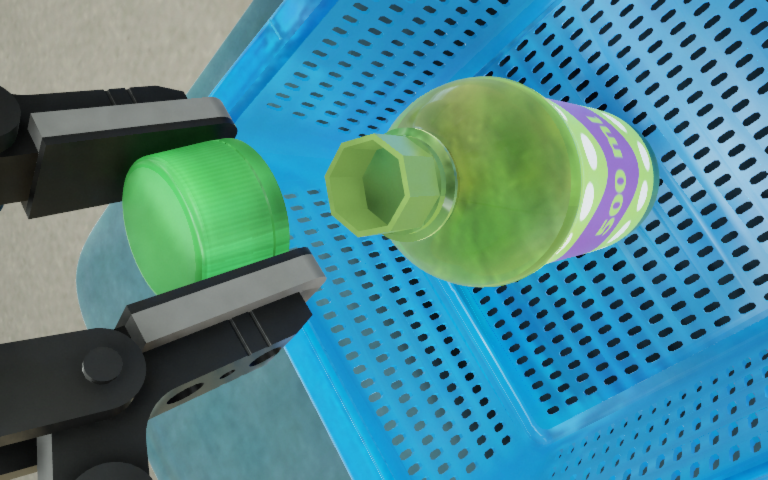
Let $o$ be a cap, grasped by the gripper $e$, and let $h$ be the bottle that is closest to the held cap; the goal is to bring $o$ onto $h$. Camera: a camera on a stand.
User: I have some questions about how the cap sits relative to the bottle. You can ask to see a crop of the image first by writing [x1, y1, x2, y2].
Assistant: [20, 20, 410, 410]
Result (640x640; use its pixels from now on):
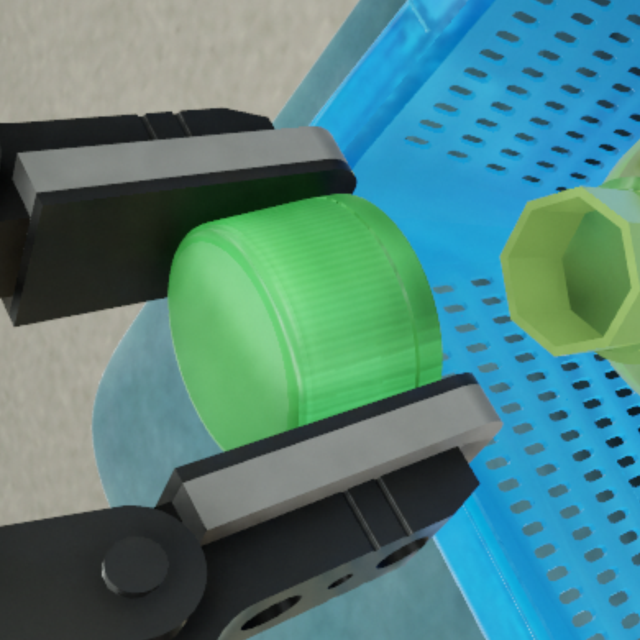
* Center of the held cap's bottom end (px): [365, 318]
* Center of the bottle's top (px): [567, 272]
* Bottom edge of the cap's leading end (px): [390, 438]
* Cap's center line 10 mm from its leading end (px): [293, 337]
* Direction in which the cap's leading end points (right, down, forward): [0.69, -0.25, 0.68]
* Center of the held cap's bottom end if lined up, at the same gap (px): [396, 277]
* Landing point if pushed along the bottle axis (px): [538, 306]
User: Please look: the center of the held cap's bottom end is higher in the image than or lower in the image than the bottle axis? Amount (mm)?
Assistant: 5 mm lower
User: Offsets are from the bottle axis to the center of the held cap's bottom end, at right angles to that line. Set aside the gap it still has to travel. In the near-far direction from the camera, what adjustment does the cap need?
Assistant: Move it nearer the camera.
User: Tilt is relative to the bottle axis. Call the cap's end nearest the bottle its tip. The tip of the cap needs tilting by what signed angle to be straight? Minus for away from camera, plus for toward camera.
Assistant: -12.4°
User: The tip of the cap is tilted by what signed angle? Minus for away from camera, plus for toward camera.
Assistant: +12.4°
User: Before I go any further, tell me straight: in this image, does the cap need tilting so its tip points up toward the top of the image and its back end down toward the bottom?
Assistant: No
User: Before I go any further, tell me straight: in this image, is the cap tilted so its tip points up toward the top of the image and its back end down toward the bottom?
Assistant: Yes
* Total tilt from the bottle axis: 15.8°
